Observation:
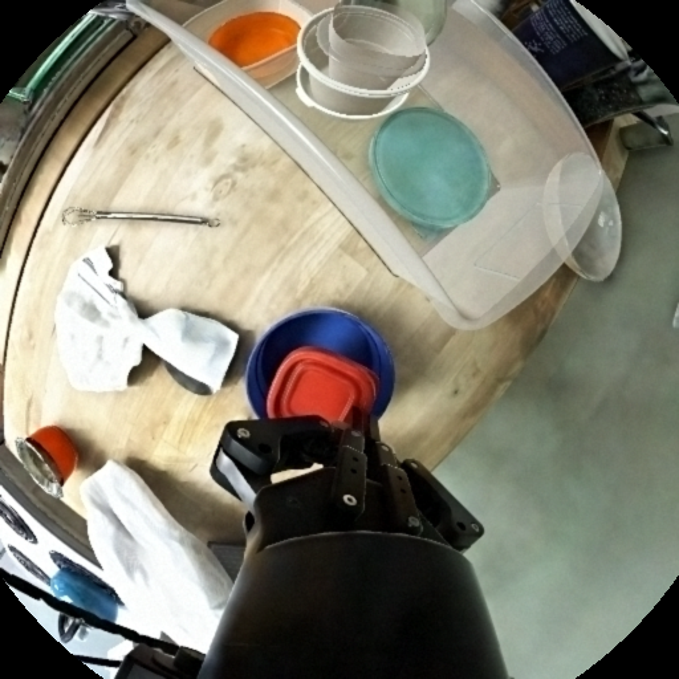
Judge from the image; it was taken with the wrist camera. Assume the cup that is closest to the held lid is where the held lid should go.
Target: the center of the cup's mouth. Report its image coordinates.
(321, 386)
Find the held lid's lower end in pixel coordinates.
(323, 397)
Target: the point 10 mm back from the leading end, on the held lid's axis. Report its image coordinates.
(321, 403)
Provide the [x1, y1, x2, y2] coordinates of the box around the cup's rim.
[248, 314, 392, 445]
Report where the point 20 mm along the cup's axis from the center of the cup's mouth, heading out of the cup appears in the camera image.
(324, 398)
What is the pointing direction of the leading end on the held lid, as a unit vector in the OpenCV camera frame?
[0.06, -0.18, 0.98]
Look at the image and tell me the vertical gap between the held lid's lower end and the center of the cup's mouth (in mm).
8
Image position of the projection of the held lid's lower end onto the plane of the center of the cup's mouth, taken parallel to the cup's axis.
(322, 392)
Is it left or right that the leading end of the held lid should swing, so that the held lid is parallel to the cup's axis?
left
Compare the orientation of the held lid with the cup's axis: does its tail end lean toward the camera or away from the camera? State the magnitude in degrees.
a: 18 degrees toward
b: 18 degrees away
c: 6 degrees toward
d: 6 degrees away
c
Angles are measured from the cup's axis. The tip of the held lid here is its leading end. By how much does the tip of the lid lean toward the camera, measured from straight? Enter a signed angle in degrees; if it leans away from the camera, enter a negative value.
-6°
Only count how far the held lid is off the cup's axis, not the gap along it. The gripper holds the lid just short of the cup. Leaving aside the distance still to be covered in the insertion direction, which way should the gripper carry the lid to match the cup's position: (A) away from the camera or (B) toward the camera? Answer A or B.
B
